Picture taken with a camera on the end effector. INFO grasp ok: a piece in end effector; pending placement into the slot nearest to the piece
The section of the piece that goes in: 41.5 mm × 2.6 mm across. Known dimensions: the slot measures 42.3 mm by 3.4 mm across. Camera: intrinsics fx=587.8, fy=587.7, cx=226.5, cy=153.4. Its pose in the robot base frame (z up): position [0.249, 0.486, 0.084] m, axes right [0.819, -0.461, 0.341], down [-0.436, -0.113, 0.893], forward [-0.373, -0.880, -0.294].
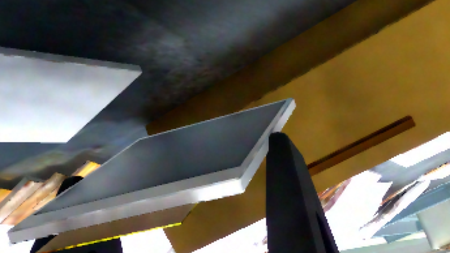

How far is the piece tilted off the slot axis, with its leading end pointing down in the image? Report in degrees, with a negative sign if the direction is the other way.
-5
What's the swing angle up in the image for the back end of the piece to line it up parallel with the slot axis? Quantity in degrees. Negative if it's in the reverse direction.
5
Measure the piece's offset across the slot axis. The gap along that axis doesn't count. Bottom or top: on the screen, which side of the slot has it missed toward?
top
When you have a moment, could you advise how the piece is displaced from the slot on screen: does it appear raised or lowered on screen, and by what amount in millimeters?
Raised, 11.1 mm
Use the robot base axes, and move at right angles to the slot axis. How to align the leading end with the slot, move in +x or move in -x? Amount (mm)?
+x, 18.5 mm
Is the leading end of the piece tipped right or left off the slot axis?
Left
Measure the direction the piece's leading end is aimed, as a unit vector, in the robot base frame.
[-0.03, -0.89, -0.46]
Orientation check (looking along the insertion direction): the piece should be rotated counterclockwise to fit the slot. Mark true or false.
True
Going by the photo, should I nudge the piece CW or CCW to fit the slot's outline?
Nudge it 14° CCW.
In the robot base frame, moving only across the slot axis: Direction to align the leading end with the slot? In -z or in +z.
+z
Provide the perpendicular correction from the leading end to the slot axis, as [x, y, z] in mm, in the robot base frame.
[18.5, -8.5, 22.3]
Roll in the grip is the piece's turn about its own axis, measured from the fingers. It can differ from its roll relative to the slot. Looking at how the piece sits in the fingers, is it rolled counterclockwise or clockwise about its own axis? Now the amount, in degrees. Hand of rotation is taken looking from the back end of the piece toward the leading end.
Counterclockwise, 2°
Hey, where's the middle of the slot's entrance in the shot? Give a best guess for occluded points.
(339, 156)
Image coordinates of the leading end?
(214, 122)
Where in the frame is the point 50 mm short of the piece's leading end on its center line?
(140, 197)
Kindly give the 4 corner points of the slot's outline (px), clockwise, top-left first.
(270, 183), (410, 114), (416, 125), (276, 193)
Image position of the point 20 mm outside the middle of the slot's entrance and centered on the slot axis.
(328, 174)
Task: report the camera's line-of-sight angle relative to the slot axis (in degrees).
15°
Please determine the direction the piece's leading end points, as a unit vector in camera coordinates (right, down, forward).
[0.22, -0.30, 0.93]
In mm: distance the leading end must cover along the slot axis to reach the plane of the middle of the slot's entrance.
Unclear from nearly end-on: about 14 to 32 mm. A side view would settle it.
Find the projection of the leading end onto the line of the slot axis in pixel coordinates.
(327, 176)
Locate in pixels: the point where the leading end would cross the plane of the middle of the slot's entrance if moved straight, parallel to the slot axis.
(240, 110)
